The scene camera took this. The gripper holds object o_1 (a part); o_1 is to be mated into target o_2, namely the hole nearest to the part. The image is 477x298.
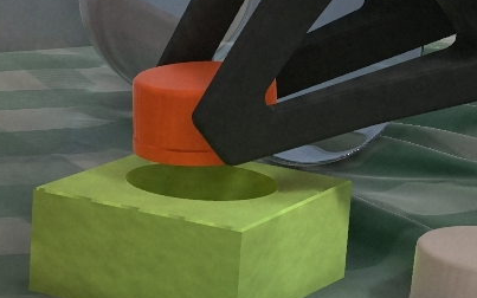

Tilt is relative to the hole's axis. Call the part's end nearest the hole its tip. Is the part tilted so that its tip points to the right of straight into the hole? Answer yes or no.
yes
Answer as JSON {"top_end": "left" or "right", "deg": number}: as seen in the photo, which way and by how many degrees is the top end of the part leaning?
{"top_end": "left", "deg": 6}
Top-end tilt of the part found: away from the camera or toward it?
The top end is tilted 2° toward the camera.
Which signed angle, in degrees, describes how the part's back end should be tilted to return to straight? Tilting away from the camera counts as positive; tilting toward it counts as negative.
+2°
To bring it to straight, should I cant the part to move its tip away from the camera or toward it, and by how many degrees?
Tip toward the camera, 2°
